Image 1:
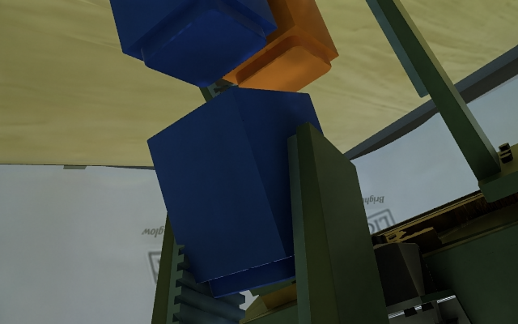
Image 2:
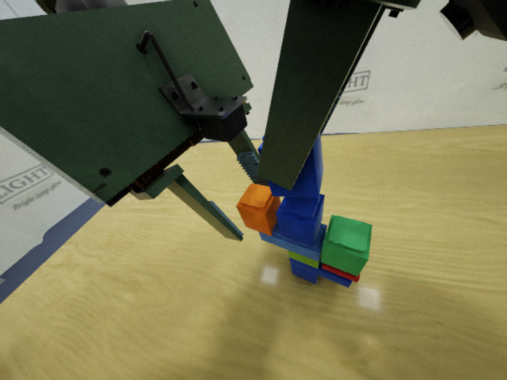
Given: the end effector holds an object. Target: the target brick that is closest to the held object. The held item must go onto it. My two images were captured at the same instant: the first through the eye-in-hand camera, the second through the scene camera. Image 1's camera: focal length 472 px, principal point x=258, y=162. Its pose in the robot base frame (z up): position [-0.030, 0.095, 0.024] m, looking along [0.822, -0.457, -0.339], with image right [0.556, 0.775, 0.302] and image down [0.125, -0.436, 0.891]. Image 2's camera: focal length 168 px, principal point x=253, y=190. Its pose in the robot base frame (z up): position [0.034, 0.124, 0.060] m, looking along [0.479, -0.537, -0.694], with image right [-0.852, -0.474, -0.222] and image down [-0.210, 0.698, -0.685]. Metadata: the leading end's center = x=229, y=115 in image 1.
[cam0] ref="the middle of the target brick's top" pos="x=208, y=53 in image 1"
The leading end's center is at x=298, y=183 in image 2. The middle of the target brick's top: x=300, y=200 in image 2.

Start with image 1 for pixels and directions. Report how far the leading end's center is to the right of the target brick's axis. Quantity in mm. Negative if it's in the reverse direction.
0.3

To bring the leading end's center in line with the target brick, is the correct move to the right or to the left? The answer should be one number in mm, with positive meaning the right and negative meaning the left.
-0.3

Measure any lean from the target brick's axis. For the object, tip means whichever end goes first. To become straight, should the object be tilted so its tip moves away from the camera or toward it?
It should be tilted so its tip moves away from the camera.

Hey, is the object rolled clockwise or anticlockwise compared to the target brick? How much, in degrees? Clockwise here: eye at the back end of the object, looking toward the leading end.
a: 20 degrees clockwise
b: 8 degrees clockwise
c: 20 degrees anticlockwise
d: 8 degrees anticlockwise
d
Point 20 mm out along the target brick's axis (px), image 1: x=228, y=115
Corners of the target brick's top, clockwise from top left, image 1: x=138, y=65, x=212, y=5, x=272, y=43, x=204, y=90
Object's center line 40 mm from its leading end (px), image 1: x=276, y=262
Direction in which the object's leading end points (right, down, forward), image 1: [-0.31, -0.94, 0.16]
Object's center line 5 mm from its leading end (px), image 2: x=297, y=177
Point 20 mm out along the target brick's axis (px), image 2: x=299, y=183
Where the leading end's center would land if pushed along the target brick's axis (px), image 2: x=299, y=200
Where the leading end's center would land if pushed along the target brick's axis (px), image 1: x=209, y=54

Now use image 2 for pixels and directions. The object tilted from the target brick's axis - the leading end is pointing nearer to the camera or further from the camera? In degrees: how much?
Nearer, 8 degrees

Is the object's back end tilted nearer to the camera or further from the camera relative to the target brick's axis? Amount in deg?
Further, 8 degrees
